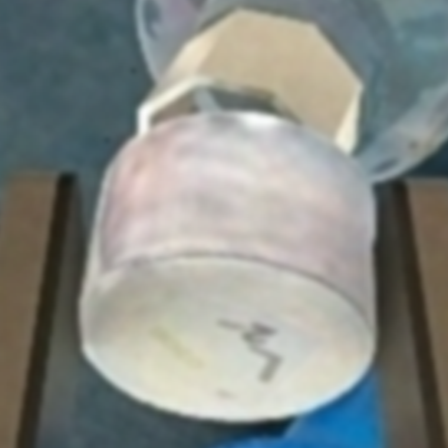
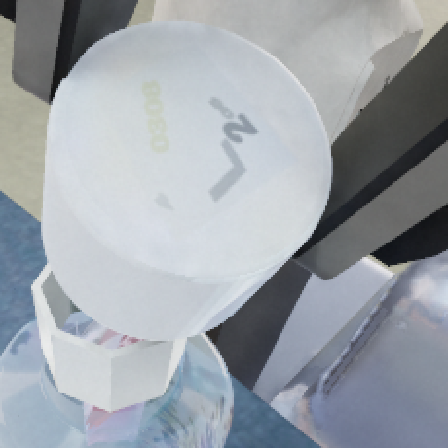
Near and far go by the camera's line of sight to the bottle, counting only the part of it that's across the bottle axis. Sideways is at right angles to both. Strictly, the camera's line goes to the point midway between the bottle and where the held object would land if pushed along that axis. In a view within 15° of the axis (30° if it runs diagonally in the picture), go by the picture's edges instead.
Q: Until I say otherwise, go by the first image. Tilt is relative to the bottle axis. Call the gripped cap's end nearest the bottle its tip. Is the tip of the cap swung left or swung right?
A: It's swung left.
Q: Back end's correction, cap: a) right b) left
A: b
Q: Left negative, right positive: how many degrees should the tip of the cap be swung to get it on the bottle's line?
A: 18°
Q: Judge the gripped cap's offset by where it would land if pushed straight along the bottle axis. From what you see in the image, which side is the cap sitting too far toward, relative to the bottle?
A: The right
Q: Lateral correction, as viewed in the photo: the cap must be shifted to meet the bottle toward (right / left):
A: Left
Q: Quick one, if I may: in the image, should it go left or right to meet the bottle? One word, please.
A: left
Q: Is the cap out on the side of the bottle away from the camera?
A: No
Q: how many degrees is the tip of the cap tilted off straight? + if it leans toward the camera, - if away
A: +6°
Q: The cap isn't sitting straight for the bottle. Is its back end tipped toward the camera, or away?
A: Away
